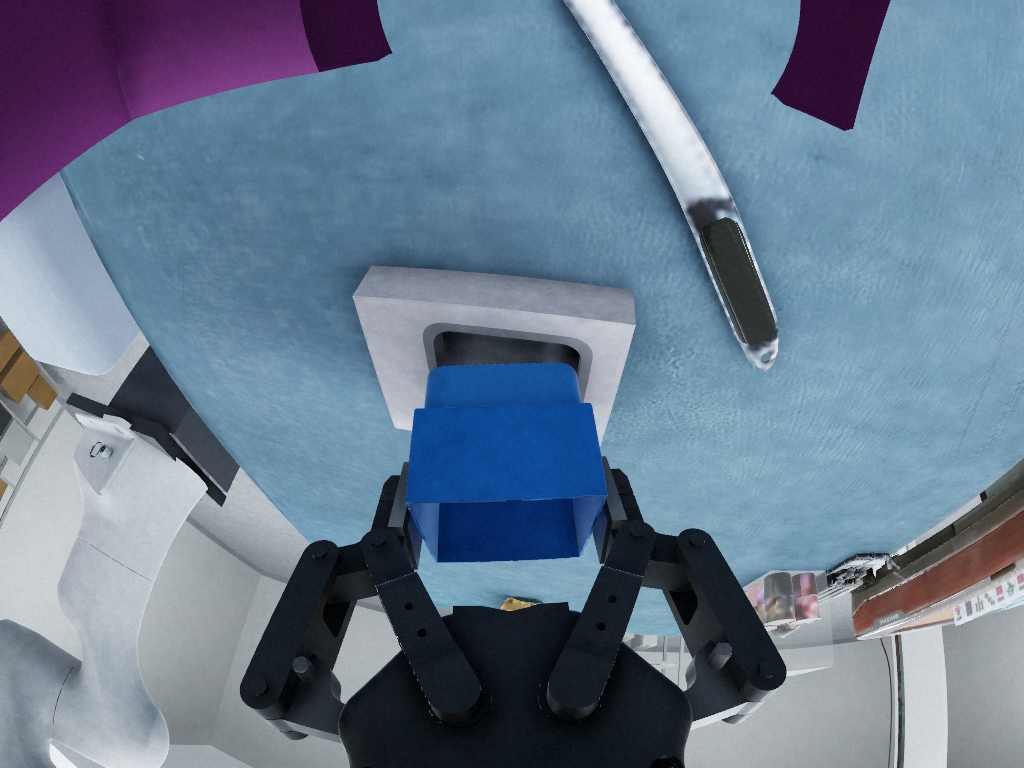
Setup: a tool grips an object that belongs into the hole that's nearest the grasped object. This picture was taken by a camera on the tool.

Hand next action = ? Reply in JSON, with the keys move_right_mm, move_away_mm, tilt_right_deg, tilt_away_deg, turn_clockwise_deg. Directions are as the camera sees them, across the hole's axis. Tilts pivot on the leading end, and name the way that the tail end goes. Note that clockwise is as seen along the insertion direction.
{"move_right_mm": -0.6, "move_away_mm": -2.8, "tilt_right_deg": -11, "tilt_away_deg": 2, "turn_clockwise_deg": 0}
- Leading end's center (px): (502, 409)
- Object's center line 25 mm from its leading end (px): (504, 460)
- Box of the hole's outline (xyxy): [430, 329, 583, 434]
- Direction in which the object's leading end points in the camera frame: [-0.04, -0.76, 0.64]
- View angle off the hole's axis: 51°
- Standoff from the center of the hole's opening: 10.5 mm
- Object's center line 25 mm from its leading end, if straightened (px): (492, 459)
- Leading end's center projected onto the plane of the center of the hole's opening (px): (506, 391)
